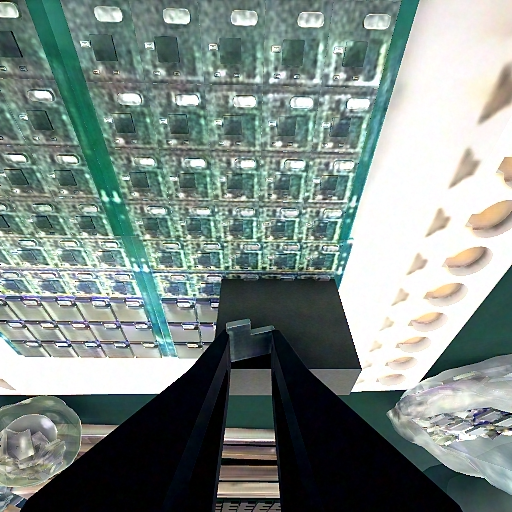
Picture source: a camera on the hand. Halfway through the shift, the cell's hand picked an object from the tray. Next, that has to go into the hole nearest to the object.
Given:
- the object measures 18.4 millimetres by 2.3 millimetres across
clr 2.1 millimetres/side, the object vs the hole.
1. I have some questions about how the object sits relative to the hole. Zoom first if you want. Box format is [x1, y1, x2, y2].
[160, 280, 310, 430]
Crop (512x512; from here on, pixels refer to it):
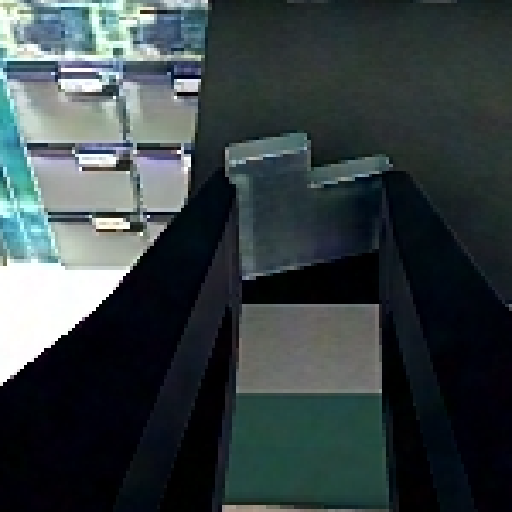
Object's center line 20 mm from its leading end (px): (311, 139)
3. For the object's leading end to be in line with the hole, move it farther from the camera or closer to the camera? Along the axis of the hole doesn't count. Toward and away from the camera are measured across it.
Farther
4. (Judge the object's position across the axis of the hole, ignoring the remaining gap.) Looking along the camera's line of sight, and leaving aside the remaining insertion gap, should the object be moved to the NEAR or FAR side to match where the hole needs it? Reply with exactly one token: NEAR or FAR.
FAR
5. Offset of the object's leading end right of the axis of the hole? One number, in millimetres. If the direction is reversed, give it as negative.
-3.7
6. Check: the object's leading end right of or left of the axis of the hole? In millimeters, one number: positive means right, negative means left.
-3.7
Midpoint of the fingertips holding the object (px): (311, 209)
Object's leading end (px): (311, 258)
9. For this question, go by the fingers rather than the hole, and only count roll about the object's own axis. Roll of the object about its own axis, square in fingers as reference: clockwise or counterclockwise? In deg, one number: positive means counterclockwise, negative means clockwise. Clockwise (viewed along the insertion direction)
15
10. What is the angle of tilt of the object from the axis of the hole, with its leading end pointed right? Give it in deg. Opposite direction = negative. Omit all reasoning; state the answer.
0
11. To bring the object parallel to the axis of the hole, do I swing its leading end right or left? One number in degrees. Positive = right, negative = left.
0
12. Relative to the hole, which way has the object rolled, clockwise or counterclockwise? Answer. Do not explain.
Counterclockwise
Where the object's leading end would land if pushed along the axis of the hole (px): (311, 274)
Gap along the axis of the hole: 3.7 mm
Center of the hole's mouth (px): (341, 256)
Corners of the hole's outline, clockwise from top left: (251, 232), (430, 232), (434, 280), (248, 280)
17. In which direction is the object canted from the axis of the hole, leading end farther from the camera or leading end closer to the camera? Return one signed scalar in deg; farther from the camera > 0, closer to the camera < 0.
-8
